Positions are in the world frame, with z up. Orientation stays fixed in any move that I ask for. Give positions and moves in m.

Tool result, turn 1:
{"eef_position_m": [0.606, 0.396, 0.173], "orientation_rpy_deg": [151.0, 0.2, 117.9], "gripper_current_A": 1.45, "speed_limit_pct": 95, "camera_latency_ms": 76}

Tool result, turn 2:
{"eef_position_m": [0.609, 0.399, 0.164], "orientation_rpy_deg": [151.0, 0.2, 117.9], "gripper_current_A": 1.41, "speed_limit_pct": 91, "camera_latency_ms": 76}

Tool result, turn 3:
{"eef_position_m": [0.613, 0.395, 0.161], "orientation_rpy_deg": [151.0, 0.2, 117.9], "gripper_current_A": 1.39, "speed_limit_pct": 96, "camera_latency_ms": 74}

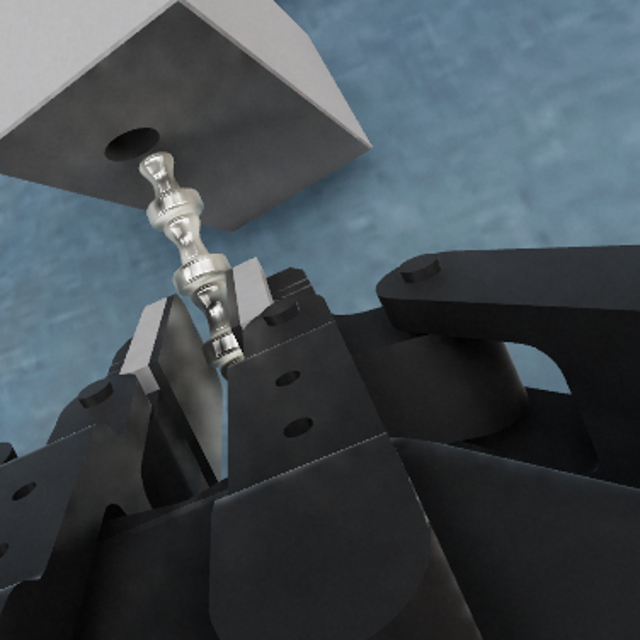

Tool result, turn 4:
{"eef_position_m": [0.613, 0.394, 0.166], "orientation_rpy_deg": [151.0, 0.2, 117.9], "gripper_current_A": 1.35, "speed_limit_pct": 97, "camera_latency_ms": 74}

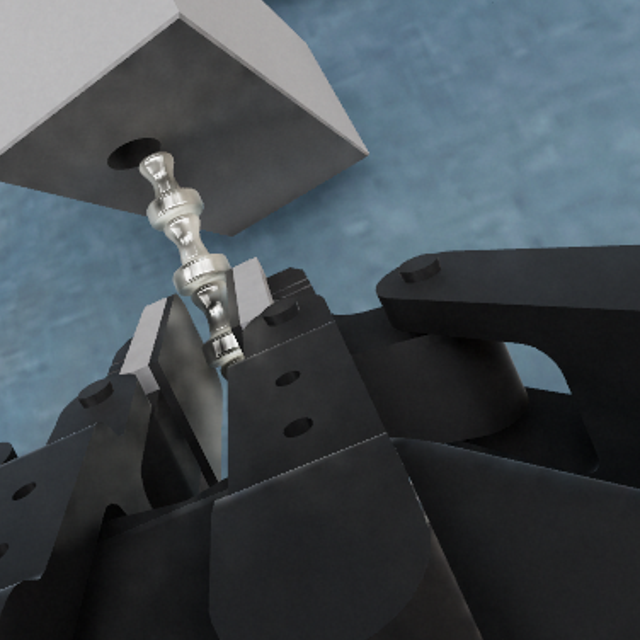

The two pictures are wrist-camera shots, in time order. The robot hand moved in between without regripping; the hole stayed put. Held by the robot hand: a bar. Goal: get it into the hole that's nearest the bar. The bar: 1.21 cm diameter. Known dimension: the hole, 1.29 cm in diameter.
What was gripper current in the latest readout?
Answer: 1.35 A
